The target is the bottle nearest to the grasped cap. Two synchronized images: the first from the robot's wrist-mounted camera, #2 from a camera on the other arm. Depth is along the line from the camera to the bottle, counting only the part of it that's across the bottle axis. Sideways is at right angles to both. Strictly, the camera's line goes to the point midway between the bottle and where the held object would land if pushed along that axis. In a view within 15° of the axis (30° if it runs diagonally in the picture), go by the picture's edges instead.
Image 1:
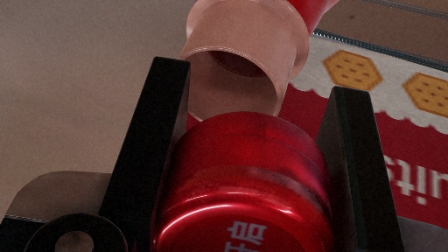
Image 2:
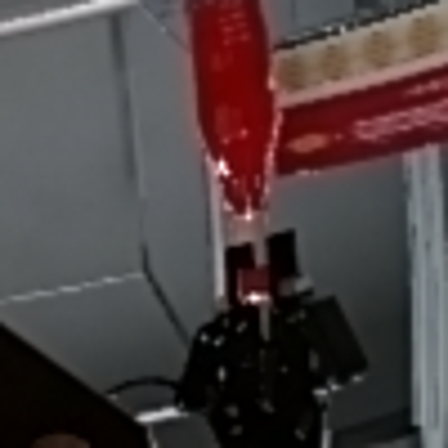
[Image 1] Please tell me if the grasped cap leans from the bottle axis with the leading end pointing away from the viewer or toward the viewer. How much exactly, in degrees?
Away, 14°
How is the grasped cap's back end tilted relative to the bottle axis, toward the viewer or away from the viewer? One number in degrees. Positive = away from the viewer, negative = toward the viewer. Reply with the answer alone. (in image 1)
-14
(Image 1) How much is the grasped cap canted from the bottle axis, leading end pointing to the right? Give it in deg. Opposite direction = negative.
-6
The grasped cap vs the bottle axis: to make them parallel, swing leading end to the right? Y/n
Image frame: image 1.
Yes
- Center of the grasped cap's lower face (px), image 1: x=247, y=175
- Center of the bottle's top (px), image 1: x=224, y=93
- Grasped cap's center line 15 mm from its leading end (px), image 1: x=240, y=241
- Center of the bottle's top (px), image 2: x=248, y=238
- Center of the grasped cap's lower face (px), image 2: x=260, y=266
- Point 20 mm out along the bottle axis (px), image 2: x=250, y=269
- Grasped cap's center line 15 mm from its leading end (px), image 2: x=260, y=291
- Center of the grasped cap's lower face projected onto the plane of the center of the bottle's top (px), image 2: x=259, y=237
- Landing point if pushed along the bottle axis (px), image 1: x=269, y=103
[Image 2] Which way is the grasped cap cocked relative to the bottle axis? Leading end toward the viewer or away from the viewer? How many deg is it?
Away, 15°
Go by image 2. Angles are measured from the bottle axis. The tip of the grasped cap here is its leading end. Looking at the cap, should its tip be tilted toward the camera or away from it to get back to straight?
toward
